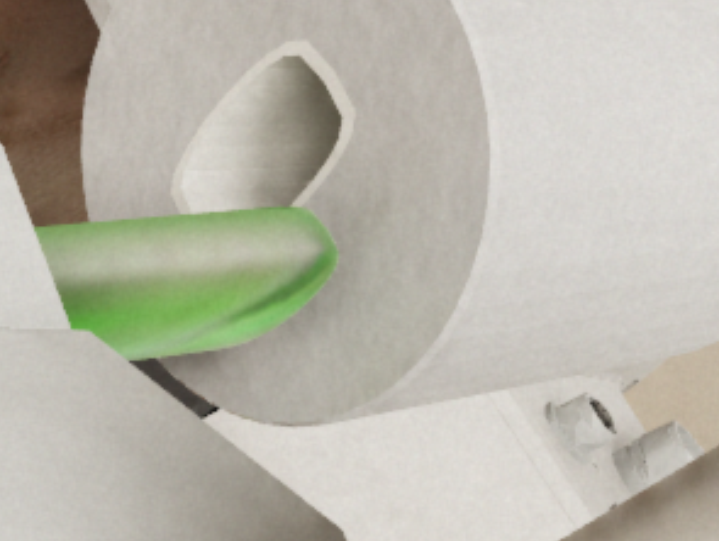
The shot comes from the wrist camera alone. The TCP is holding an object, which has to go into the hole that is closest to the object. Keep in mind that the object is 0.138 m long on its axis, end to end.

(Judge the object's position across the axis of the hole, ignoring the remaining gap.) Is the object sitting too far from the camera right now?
No
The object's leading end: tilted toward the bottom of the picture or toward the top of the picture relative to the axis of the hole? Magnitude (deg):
0 degrees
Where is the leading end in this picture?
(305, 272)
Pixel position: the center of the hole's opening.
(257, 155)
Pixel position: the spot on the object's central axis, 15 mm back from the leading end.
(184, 284)
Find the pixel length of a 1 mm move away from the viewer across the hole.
8.1
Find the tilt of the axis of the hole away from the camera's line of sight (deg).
43
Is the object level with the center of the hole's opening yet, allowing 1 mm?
No
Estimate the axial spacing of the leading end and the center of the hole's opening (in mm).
2.7
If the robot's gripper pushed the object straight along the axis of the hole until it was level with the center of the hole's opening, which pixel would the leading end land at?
(326, 270)
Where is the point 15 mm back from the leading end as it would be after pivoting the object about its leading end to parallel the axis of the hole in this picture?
(184, 285)
